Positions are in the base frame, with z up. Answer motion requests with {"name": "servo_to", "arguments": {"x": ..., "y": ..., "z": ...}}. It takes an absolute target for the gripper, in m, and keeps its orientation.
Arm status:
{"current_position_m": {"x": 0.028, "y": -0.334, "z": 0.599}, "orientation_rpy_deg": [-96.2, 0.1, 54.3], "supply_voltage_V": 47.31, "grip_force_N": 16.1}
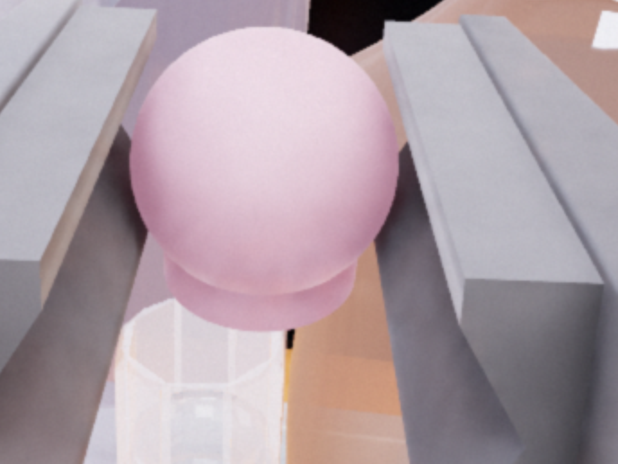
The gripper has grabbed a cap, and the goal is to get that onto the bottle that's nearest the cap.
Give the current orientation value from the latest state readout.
[-96.2, 0.1, 54.3]
